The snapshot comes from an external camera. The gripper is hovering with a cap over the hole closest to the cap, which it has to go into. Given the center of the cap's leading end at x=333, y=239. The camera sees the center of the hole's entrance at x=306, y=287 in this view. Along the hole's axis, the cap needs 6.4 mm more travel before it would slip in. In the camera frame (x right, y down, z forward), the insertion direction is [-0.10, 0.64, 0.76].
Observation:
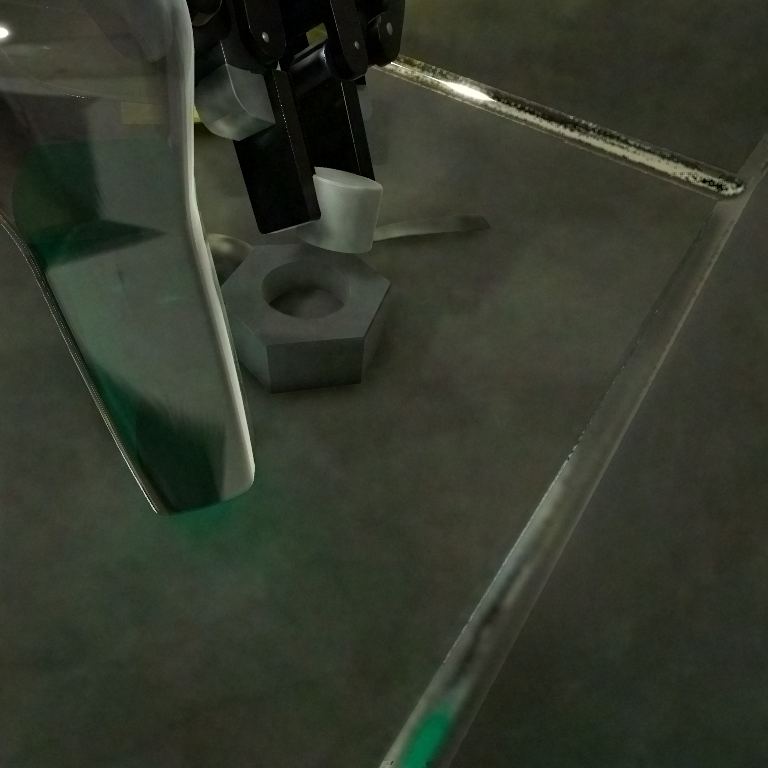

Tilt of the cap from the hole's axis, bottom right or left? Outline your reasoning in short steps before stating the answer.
Bottom at x=333, y=239
10 mm back along its center line: x=339, y=206
If it were straight, that would be at x=334, y=209
The difference has a component of 5.5 px right
At about 3.46 px/mm, that's 5.5 / 3.46 = 1.6 mm
Its tail end leans asin(1.6 / 10) = 9° that way, so its bottom points left
So: Left
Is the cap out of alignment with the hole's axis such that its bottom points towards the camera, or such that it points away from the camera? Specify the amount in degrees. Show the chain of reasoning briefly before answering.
Bottom at x=333, y=239
10 mm back along its center line: x=339, y=206
If it were straight, that would be at x=334, y=209
The difference has a component of 5.5 px away from the camera
At about 1.83 px/mm, that's 5.5 / 1.83 = 3.0 mm
Its tail end leans asin(3.0 / 10) = 17° that way, so its bottom points towards the camera
So: Towards, 17 deg
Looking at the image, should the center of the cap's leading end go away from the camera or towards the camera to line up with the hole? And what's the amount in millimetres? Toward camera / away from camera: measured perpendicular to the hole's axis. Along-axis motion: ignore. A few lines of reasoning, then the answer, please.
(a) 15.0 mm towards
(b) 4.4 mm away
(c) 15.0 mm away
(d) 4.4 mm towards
Bottom at x=333, y=239, hole at x=306, y=287
Gap along the axis ≈ 6.4 mm
Pushed straight in, it lands at x=333, y=257
Its miss has a component of 30.7 px away from the camera
Scale that way ≈ 2.04 px/mm
Offset = 30.7 / 2.04 = 15.0 mm
So: a
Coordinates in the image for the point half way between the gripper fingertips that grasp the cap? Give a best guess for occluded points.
x=324, y=220
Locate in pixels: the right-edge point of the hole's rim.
x=350, y=288
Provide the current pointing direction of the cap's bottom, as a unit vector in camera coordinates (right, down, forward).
[-0.22, 0.83, 0.50]
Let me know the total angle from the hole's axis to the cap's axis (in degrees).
20 deg
